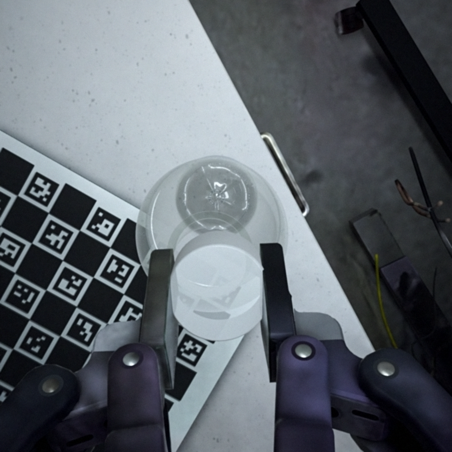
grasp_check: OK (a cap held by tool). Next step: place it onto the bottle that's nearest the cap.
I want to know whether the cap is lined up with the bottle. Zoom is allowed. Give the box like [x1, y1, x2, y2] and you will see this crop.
[110, 190, 290, 370]
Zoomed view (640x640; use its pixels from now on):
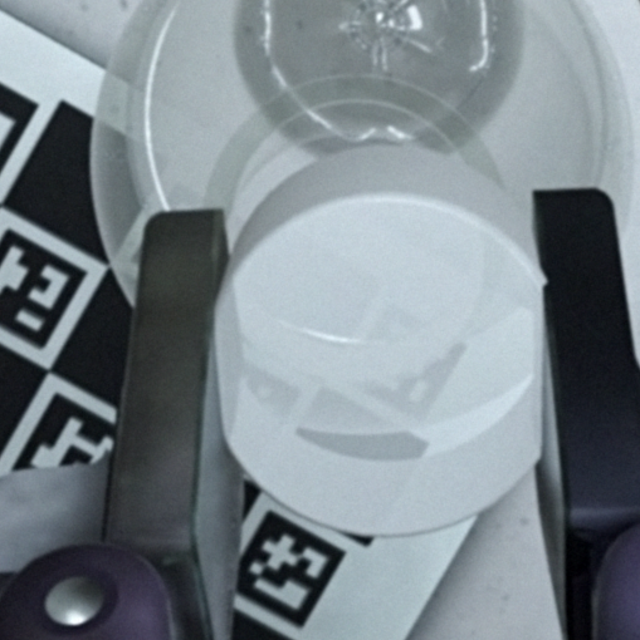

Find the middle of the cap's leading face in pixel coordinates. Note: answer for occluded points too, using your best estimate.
[387, 305]

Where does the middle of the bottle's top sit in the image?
[355, 230]

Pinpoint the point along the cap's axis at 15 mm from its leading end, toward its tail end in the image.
[386, 359]

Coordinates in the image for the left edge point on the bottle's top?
[199, 230]

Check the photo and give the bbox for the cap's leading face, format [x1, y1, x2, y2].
[222, 144, 552, 461]

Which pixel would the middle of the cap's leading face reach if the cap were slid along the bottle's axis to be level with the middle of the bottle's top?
[388, 236]

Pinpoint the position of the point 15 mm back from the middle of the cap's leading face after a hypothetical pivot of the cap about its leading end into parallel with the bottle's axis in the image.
[386, 346]

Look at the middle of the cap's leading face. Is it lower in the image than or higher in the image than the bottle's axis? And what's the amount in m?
lower, 0.0006 m

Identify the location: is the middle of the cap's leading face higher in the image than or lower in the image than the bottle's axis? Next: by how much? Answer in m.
lower, 0.0006 m

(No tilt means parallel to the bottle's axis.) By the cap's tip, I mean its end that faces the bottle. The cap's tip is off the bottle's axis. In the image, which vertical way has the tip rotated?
Up

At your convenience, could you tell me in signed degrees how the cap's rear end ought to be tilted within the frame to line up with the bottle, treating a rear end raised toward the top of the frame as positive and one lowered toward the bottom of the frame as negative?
+4°
